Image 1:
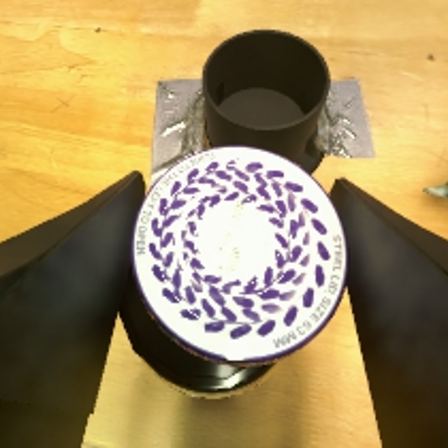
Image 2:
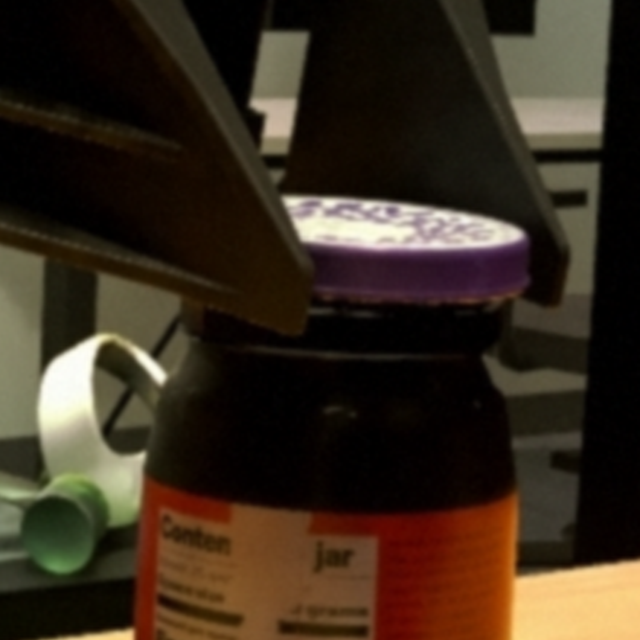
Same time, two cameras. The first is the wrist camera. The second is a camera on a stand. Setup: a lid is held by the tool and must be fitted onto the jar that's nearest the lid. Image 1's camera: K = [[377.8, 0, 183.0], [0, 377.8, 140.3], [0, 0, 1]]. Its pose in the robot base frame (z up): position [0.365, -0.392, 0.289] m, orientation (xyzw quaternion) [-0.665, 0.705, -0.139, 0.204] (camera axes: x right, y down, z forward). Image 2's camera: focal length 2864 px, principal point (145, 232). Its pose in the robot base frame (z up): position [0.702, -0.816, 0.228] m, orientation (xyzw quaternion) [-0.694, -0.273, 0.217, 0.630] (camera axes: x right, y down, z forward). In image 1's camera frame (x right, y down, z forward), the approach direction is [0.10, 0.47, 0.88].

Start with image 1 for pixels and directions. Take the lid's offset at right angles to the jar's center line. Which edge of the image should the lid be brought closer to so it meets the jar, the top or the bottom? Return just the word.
bottom

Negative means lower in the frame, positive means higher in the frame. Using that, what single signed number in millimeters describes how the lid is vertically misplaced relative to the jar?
+9.2 mm

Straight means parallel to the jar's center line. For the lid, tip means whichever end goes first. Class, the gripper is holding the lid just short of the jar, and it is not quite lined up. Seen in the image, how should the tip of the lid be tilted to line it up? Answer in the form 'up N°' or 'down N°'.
up 2°

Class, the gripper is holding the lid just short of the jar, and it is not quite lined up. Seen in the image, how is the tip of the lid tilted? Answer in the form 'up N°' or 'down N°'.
down 2°

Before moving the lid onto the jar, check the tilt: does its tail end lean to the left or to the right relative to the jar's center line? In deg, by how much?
0°
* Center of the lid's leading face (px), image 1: (235, 246)
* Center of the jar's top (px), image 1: (204, 279)
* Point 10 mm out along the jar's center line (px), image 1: (202, 274)
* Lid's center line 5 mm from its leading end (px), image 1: (235, 241)
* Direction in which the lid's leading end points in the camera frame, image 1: [0.10, 0.50, 0.86]
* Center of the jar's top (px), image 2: (341, 293)
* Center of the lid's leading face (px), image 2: (346, 271)
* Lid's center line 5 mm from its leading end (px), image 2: (348, 244)
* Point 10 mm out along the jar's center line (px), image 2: (344, 241)
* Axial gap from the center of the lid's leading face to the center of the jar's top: 6.0 mm
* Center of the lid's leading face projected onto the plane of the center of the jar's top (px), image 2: (344, 303)
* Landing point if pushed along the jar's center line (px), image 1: (235, 250)

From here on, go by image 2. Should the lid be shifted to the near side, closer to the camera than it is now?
No

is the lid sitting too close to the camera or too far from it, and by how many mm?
too close to the camera, 14.0 mm

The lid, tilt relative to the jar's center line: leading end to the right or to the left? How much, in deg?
Left, 1°

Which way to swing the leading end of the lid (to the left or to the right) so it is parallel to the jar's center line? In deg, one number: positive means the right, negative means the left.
+1
